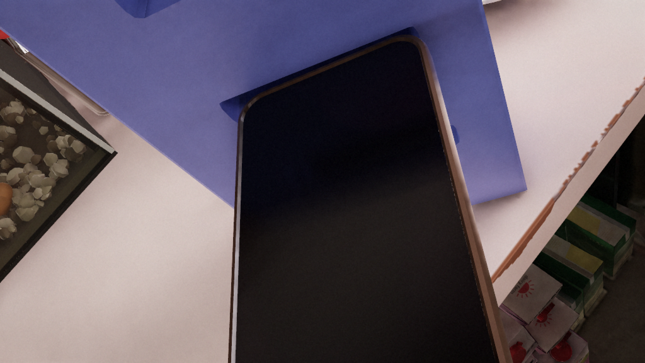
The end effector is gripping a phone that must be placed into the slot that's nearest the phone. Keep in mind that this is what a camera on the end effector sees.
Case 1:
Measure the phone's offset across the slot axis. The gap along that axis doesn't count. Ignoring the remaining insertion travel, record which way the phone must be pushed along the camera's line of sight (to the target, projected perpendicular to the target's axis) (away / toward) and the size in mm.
Away, 4 mm
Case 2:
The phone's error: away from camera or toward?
Toward the camera.
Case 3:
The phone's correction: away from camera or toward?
Away from the camera.
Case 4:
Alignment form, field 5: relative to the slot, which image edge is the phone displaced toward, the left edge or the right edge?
Right edge
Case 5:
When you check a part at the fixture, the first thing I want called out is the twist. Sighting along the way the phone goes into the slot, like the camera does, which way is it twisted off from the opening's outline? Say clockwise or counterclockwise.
counterclockwise
